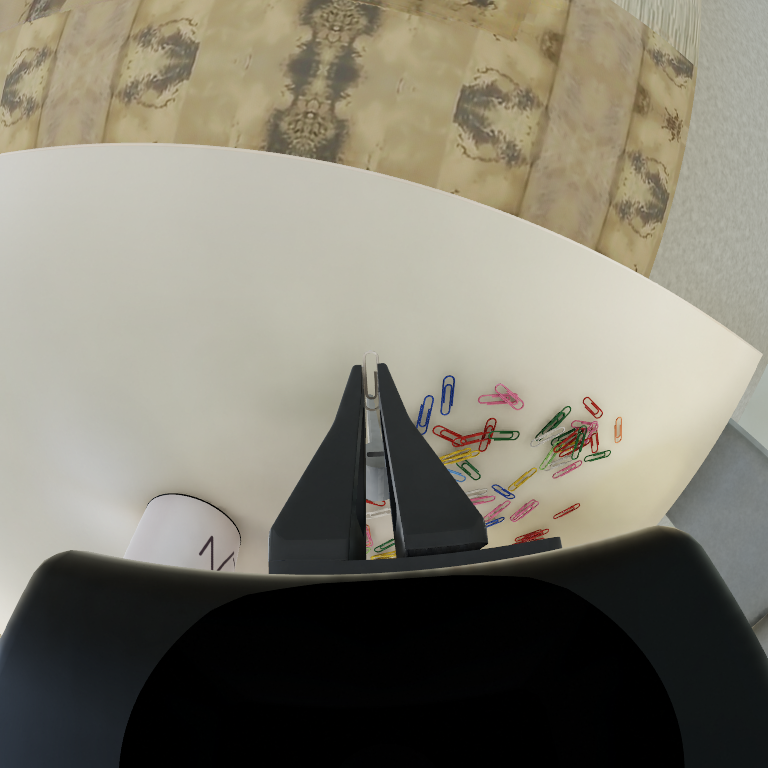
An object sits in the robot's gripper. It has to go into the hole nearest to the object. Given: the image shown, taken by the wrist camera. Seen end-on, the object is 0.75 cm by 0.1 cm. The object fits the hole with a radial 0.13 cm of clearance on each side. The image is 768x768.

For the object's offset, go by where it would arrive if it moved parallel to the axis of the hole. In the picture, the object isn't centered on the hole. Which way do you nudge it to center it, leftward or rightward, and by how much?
Rightward, 2 mm

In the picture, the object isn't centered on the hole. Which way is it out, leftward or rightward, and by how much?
Leftward, 2 mm

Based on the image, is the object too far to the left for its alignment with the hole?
Yes

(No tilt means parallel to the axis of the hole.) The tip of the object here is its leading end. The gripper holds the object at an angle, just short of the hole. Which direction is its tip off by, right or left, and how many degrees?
Right, 3 degrees
